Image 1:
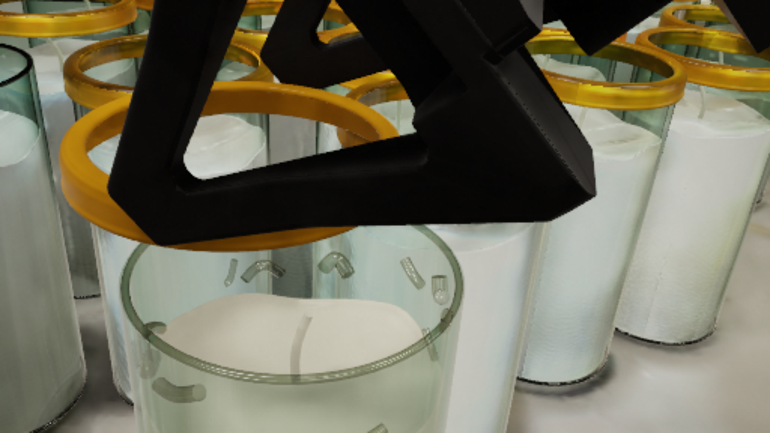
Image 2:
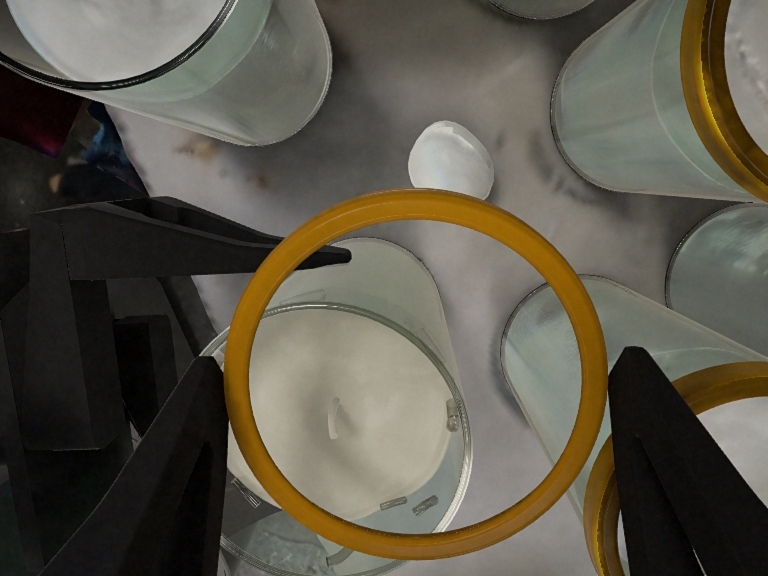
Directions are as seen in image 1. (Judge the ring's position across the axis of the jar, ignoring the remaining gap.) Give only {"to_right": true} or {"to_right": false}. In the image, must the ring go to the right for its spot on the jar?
{"to_right": true}
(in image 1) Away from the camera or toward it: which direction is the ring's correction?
Toward the camera.
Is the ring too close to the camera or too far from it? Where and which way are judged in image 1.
Too far
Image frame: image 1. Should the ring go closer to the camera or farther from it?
Closer
